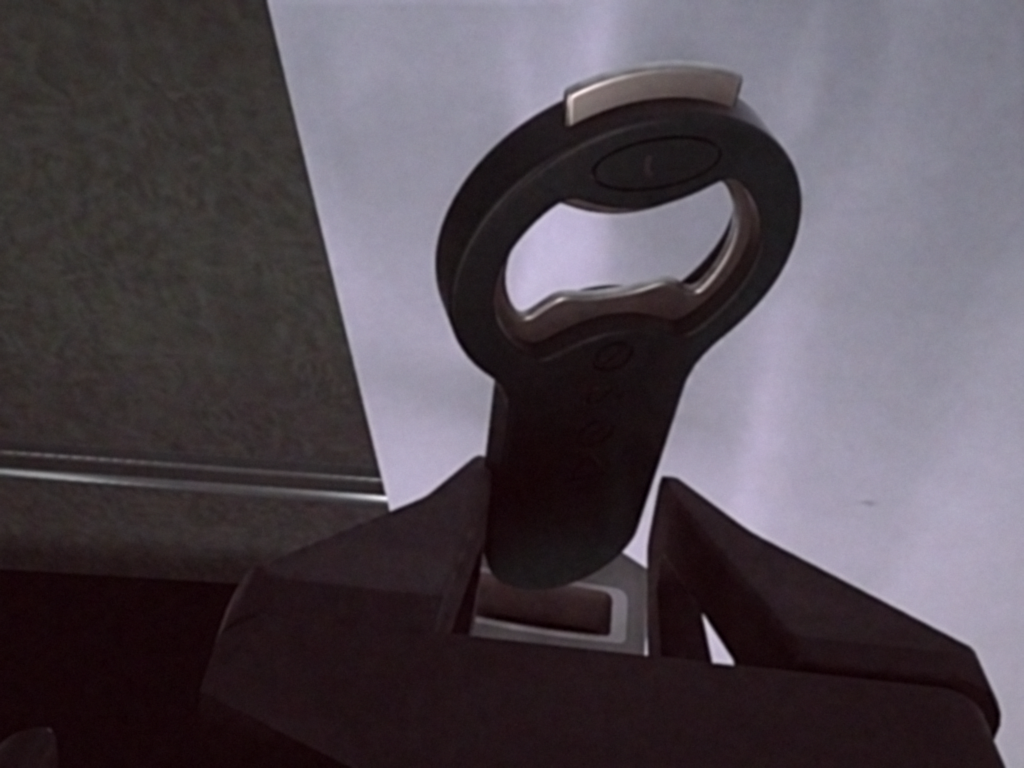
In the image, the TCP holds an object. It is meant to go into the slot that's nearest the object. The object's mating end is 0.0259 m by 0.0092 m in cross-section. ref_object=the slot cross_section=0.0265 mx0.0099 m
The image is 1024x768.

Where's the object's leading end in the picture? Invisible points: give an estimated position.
[547, 568]
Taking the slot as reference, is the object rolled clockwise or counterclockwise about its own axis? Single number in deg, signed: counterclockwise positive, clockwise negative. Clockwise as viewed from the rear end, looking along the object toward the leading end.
24
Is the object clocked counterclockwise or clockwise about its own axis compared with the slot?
Counterclockwise
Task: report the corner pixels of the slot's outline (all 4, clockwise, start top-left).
[471, 569], [613, 592], [610, 639], [464, 616]
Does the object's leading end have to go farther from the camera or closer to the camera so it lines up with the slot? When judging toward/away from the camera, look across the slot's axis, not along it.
Farther
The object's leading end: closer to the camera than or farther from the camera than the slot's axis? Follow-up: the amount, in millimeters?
Closer, 1.8 mm
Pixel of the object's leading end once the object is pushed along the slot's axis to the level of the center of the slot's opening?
[536, 612]
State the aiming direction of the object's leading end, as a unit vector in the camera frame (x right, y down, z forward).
[-0.10, 0.67, 0.74]
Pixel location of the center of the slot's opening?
[540, 604]
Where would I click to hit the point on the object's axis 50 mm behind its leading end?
[592, 371]
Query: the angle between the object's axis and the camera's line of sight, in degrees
34 deg
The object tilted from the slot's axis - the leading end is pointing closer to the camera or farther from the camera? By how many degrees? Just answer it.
Closer, 1 deg
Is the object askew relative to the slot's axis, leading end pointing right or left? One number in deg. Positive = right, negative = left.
1
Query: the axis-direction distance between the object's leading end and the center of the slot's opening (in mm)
15.0 mm
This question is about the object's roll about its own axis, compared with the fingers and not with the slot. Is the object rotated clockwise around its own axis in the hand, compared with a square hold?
No
